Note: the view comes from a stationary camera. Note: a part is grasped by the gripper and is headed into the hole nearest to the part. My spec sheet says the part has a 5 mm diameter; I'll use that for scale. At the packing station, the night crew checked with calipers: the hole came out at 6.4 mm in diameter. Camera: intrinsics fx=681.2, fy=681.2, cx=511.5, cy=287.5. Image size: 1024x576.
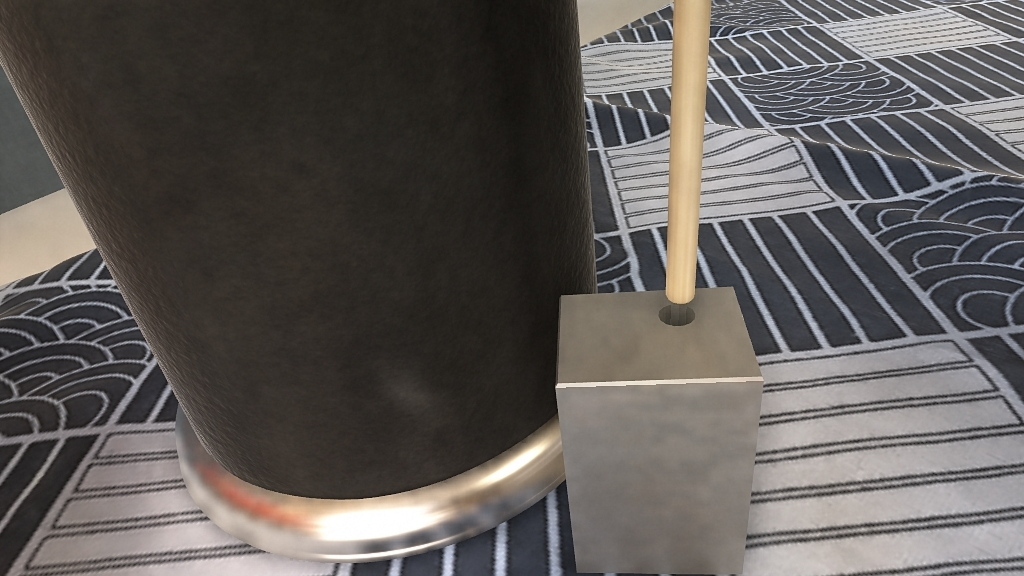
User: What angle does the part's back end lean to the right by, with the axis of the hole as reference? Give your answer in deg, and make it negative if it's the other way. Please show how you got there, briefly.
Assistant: Lower end at (680, 297)
30 mm back along its center line: (686, 136)
If it were straight, that would be at (683, 134)
The difference has a component of 3.9 px to the right
At about 6.88 px/mm, that's 3.9 / 6.88 = 0.6 mm
Its back end leans asin(0.6 / 30) = 1° that way, so its lower end points to the left
Final answer: +1
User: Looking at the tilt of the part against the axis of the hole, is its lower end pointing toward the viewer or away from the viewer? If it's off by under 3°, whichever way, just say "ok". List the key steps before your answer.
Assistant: If it were straight, the part would be seen about 55° from end-on
It's seen about 53° from end-on
Its back end leans 55 - 53 = 2° toward the viewer, so its lower end points away from the viewer
Final answer: ok
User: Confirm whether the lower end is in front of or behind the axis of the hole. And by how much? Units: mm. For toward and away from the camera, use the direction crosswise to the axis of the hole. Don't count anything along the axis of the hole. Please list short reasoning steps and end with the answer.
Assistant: Lower end at (680, 297), hole at (676, 315)
Gap along the axis ≈ 2.4 mm
Pushed straight in, it lands at (679, 308)
Its miss has a component of 6.7 px away from the viewer
Scale that way ≈ 3.38 px/mm
Offset = 6.7 / 3.38 = 2.0 mm
Final answer: 2.0 mm behind
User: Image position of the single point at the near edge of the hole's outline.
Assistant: (676, 326)
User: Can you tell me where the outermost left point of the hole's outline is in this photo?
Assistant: (658, 314)
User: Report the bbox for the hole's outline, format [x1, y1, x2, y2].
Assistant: [658, 304, 695, 326]
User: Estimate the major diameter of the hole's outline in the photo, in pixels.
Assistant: 37
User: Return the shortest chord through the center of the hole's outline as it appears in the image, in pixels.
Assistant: 21
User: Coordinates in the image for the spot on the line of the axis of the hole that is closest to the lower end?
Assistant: (676, 303)
